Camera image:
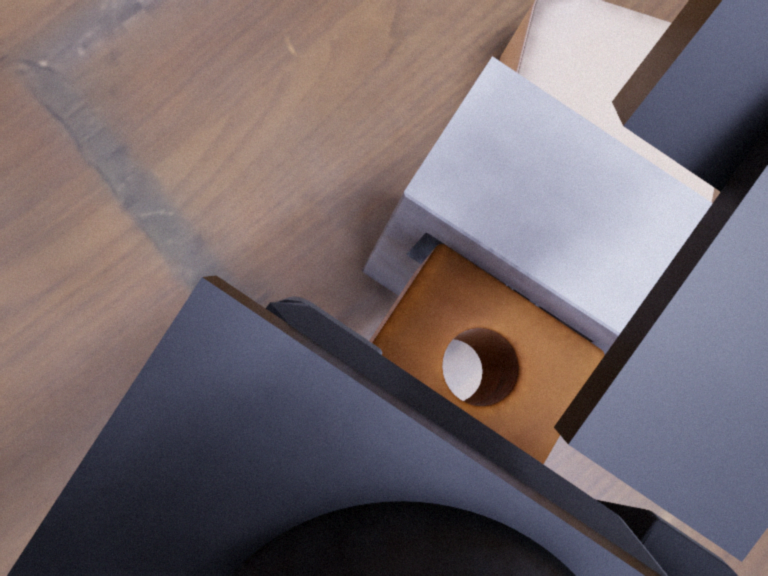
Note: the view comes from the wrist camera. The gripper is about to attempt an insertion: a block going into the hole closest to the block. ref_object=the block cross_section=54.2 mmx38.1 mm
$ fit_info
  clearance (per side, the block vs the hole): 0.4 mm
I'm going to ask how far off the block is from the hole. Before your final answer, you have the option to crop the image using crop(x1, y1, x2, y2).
crop(300, 90, 730, 520)
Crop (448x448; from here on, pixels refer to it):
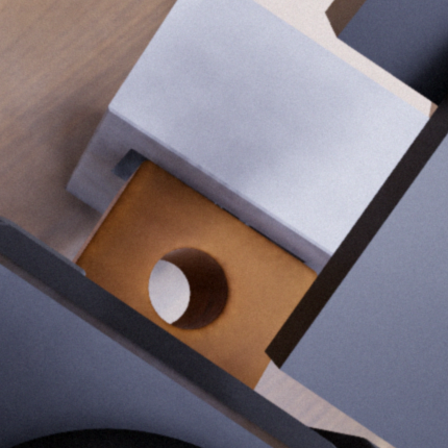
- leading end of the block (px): [212, 225]
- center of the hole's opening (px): [199, 212]
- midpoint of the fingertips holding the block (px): [110, 384]
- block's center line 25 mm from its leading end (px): [166, 298]
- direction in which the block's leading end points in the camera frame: [0.55, -0.81, 0.19]
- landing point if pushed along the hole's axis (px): [215, 219]
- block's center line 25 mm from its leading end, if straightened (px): [166, 299]
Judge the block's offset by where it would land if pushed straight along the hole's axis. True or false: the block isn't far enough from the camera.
True
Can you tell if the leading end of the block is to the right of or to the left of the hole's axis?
right
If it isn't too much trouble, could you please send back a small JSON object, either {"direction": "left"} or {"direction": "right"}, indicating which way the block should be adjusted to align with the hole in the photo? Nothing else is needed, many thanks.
{"direction": "left"}
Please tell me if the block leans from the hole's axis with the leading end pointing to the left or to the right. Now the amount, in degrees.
right, 0.8 degrees
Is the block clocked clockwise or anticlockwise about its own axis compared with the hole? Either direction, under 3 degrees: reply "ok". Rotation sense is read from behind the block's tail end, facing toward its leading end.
ok
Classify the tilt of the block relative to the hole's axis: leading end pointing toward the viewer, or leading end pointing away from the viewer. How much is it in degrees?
away, 3.0 degrees
